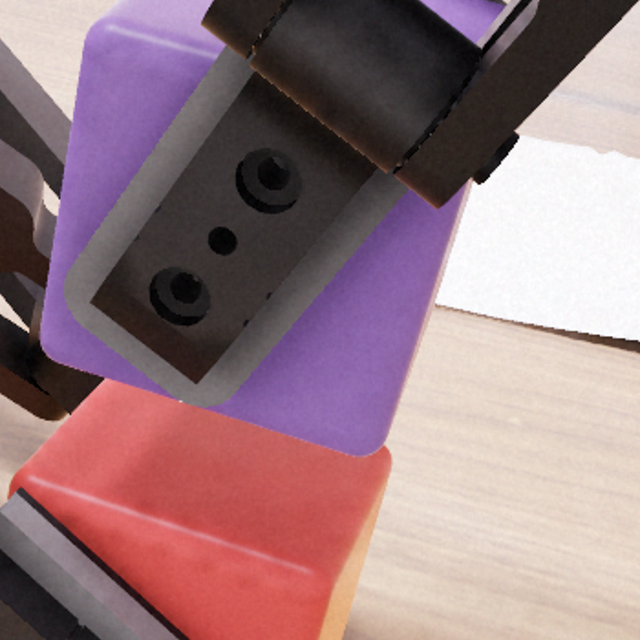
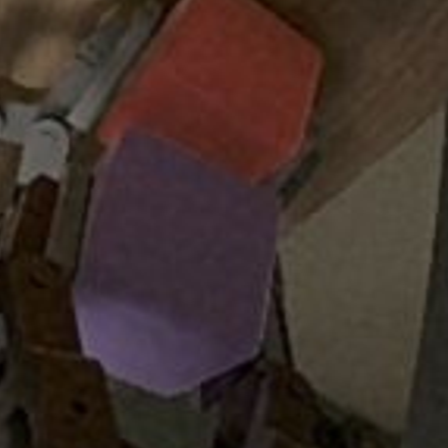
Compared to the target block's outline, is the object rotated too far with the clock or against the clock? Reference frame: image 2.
against
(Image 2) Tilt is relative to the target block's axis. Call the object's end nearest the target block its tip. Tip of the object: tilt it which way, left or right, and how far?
6° to the right
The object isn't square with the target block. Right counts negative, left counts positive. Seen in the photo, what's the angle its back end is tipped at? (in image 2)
-6°
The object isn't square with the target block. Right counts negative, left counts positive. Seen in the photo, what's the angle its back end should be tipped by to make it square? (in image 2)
6°
